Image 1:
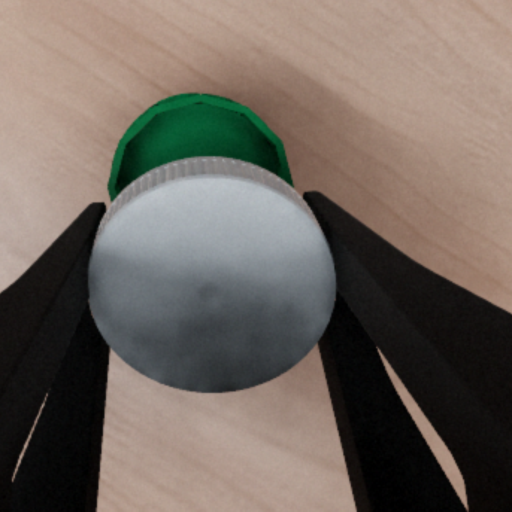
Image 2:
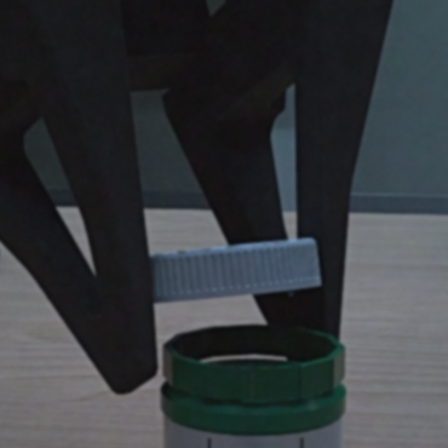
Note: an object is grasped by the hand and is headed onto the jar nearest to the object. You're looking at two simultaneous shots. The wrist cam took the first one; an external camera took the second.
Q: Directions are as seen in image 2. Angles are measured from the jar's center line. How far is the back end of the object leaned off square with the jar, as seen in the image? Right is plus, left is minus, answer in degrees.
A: -6°
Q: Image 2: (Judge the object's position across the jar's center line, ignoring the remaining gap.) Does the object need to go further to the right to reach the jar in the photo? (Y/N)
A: Y
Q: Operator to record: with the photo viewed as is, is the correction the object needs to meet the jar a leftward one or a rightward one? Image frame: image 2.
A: Rightward
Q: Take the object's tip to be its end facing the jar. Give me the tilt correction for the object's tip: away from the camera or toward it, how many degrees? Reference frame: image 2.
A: Away from the camera, 12°
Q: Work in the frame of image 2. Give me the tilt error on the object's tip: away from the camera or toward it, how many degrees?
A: Toward the camera, 12°
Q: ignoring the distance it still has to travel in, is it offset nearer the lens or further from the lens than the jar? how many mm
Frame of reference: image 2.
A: further from the lens, 10.7 mm
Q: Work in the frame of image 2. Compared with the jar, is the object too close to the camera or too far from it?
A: Too far
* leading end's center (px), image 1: [207, 265]
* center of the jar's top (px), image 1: [199, 188]
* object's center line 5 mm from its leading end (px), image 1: [208, 280]
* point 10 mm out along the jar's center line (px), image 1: [202, 196]
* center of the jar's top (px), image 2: [253, 345]
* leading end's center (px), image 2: [217, 295]
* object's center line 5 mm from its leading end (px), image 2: [214, 270]
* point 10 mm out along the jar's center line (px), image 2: [253, 294]
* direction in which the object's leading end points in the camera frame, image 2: [0.10, 0.99, 0.06]
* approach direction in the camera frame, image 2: [0.01, 0.96, 0.27]
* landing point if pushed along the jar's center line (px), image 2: [217, 331]
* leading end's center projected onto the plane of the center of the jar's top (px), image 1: [204, 253]
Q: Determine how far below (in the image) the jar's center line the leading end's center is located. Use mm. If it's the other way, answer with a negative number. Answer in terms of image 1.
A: +12.8
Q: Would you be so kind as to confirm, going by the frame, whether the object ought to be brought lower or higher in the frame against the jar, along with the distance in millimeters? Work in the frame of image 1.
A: Higher, 12.8 mm
